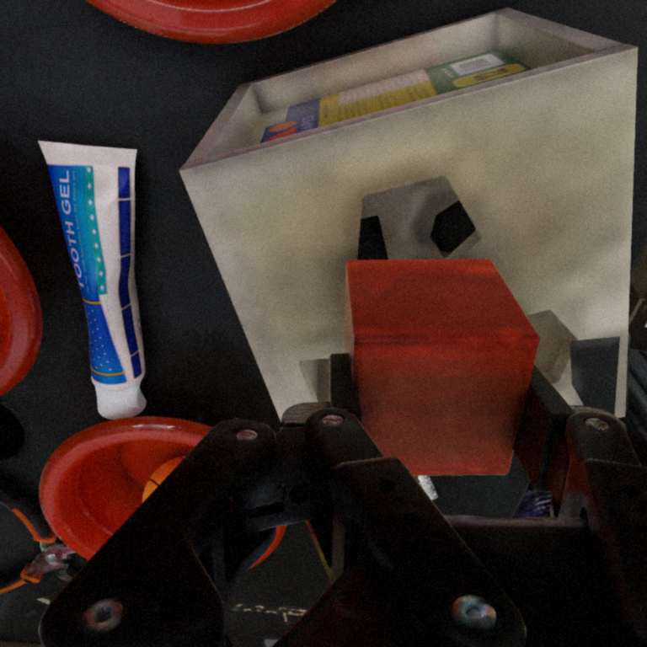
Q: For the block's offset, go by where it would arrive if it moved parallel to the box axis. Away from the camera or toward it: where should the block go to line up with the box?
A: Away from it
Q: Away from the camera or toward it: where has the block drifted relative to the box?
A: Toward it
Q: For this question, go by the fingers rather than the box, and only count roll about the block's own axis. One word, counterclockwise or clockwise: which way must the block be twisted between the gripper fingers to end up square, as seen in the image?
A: clockwise
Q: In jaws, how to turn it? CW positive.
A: +1.5°
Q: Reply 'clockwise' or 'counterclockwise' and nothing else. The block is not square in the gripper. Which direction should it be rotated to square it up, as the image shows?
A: clockwise
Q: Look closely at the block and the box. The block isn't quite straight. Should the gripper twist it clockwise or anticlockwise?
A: anticlockwise
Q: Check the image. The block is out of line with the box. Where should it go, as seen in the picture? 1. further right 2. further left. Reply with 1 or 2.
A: 1
